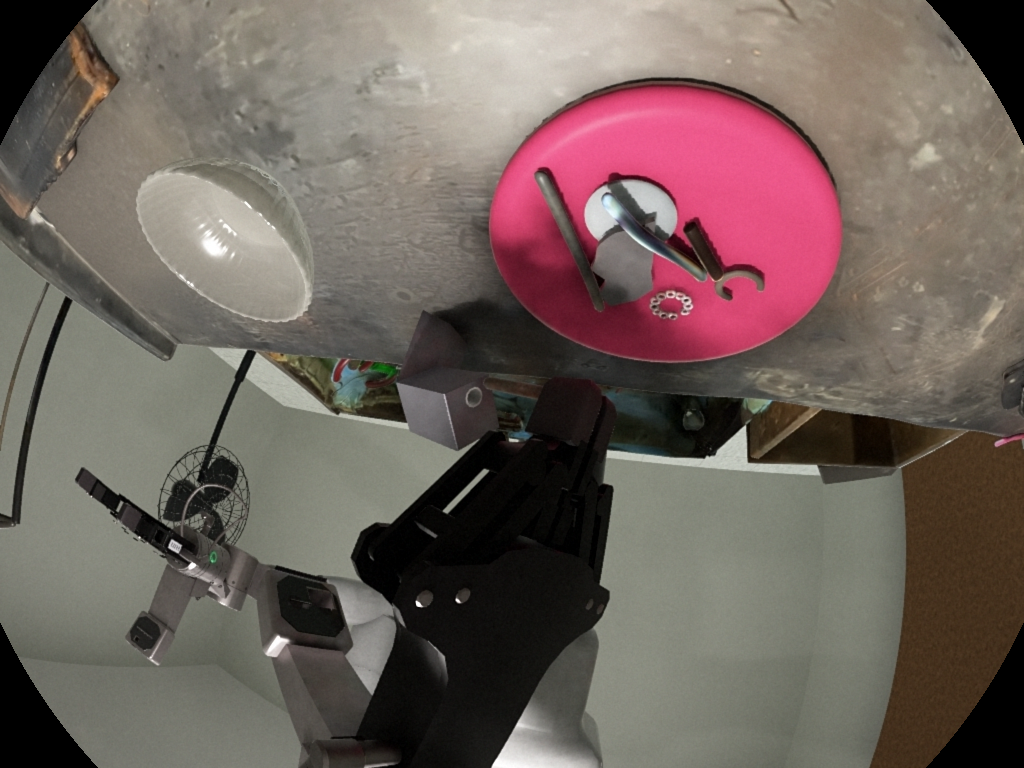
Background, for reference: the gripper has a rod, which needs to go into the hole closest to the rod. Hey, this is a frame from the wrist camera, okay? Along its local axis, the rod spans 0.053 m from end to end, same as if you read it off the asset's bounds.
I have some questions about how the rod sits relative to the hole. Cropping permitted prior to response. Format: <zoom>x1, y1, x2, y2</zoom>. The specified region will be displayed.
<zoom>450, 360, 550, 460</zoom>
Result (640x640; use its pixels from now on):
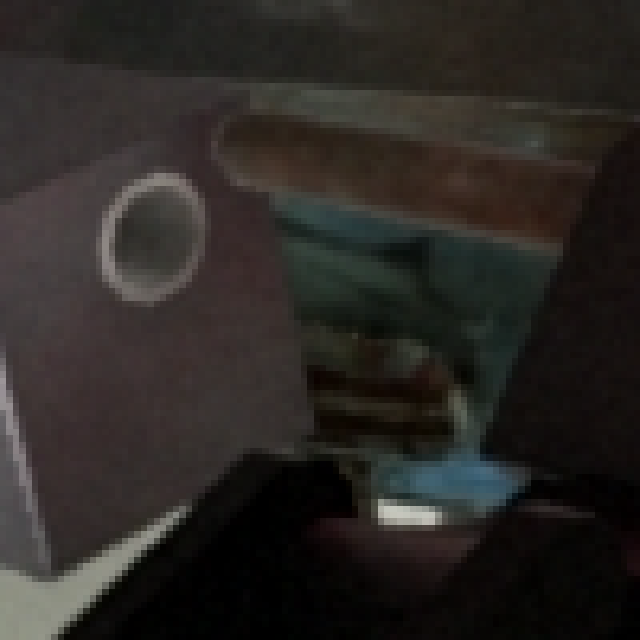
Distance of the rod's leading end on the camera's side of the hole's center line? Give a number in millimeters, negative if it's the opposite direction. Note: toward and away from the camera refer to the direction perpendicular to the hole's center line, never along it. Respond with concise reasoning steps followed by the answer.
Leading end at [227, 142], hole at [154, 238]
Gap along the axis ≈ 1.8 mm
Pushed straight in, it lands at [208, 138]
Its miss has a component of 33.7 px away from the camera
Scale that way ≈ 12.22 px/mm
Offset = 33.7 / 12.22 = 2.8 mm
Answer: -2.8
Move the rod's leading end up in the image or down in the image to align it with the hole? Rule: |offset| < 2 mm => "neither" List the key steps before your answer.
Leading end at [227, 142], hole at [154, 238]
Gap along the axis ≈ 1.8 mm
Pushed straight in, it lands at [208, 138]
Its miss has a component of 108.2 px up in the image
Scale that way ≈ 16.15 px/mm
Offset = 108.2 / 16.15 = 6.7 mm
Answer: Down
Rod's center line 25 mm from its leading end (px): [526, 194]
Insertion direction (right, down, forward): [-0.70, -0.12, 0.70]
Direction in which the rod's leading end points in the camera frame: [-0.70, -0.12, 0.70]
